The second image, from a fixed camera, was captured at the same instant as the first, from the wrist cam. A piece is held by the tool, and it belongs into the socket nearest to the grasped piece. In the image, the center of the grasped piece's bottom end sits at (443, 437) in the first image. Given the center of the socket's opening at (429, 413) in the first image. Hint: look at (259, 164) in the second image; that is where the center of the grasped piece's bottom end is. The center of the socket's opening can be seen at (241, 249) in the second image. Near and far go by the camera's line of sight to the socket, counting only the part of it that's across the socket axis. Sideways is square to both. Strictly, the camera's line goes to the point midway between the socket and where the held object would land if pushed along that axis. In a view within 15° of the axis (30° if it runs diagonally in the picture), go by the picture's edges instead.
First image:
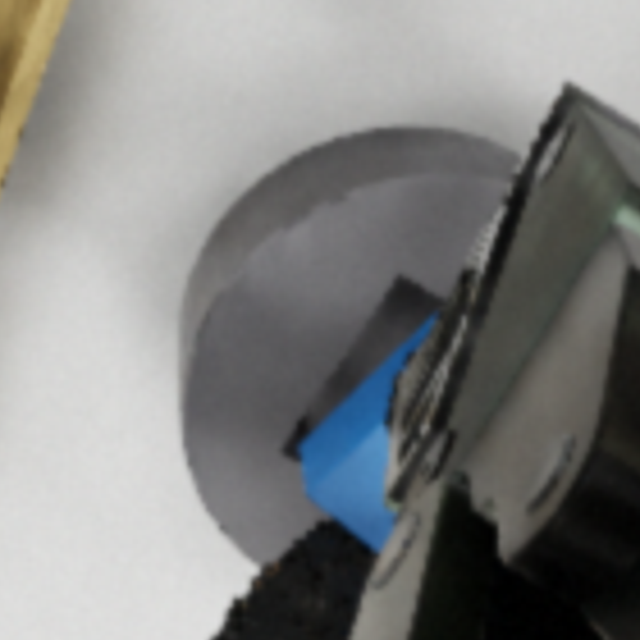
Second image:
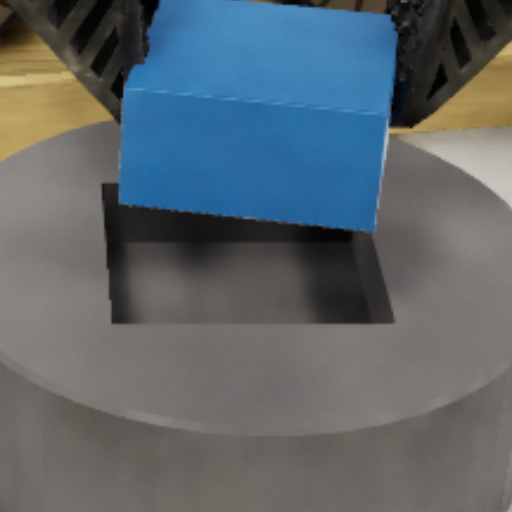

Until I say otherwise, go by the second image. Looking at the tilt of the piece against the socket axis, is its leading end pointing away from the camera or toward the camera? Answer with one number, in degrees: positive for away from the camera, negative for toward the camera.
-3
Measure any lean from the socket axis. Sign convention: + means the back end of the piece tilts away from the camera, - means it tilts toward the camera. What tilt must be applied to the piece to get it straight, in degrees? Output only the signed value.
-3
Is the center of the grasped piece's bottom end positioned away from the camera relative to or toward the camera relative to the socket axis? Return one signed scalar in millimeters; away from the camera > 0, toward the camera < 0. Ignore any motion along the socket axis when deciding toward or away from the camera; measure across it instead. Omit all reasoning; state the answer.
1.1
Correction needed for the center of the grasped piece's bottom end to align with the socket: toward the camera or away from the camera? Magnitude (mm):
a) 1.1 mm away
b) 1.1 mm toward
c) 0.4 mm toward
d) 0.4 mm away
b
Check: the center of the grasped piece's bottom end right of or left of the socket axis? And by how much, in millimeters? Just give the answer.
right, 1.2 mm
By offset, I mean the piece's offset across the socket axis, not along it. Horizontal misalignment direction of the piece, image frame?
right
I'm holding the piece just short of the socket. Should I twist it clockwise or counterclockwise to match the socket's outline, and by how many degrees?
Counterclockwise, 12 degrees.
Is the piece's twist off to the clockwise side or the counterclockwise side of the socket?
clockwise
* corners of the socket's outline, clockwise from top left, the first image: (398, 274), (576, 374), (456, 536), (279, 452)
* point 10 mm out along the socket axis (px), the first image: (445, 453)
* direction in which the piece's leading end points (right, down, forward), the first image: [-0.10, -0.43, 0.90]
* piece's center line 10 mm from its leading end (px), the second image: (267, 68)
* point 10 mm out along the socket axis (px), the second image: (247, 161)
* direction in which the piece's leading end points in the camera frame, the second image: [-0.03, 0.85, 0.53]
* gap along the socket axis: 9.1 mm
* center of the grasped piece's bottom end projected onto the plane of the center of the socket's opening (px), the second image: (253, 244)
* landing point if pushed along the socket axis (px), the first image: (428, 401)
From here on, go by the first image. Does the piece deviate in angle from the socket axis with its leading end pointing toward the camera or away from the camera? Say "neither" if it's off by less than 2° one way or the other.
away
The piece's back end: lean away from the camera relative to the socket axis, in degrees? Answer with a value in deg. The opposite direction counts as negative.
-3
